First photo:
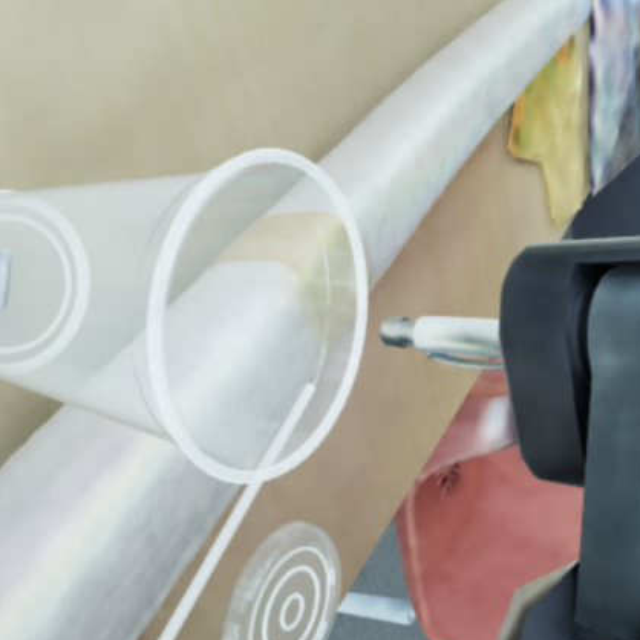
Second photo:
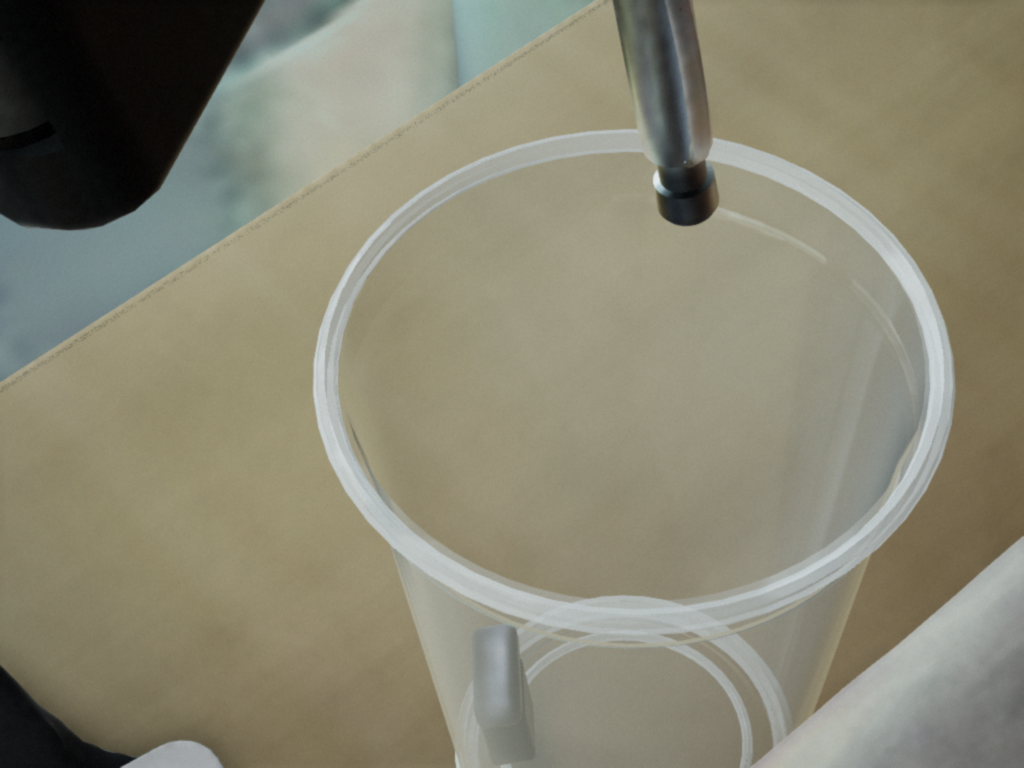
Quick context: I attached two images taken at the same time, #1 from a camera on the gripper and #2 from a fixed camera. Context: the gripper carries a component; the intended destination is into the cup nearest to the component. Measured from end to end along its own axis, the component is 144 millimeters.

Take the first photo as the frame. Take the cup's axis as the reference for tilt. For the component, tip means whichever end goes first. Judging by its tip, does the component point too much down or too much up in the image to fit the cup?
down
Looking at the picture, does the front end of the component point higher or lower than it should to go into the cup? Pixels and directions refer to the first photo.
lower
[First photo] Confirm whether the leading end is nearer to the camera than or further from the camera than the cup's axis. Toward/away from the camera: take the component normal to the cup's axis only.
further
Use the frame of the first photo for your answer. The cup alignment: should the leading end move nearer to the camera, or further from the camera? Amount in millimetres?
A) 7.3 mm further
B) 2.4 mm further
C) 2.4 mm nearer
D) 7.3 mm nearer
D
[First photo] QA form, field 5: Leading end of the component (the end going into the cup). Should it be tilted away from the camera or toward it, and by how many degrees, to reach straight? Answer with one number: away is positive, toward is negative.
-9°
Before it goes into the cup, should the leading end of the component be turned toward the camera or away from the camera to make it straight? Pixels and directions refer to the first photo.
toward
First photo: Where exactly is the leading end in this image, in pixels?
[388, 331]
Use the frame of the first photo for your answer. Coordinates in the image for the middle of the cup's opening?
[282, 319]
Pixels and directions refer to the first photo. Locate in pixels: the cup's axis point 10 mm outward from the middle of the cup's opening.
[311, 323]
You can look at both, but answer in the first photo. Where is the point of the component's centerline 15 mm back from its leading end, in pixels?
[432, 334]
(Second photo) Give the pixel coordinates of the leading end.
[689, 207]
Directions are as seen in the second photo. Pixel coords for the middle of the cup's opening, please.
[632, 352]
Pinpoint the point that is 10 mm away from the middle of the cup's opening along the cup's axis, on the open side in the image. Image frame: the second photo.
[633, 308]
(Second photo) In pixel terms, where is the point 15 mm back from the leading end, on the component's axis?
[674, 125]
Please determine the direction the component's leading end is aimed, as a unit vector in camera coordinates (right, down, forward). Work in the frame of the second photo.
[0.19, 0.65, 0.74]
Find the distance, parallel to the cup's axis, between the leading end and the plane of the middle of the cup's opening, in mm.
30.2 mm
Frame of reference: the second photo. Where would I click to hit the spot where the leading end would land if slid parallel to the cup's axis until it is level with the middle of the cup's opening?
[682, 348]
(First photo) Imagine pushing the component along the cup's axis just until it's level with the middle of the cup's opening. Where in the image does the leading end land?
[297, 320]
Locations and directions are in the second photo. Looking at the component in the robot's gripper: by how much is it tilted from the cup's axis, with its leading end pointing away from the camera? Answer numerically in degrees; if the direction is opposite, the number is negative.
-2
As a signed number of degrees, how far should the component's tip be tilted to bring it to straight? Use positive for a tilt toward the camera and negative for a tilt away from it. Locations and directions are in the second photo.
-2°
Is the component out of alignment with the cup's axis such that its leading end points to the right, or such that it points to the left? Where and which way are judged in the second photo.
right
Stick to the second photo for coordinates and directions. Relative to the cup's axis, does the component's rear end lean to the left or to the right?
left
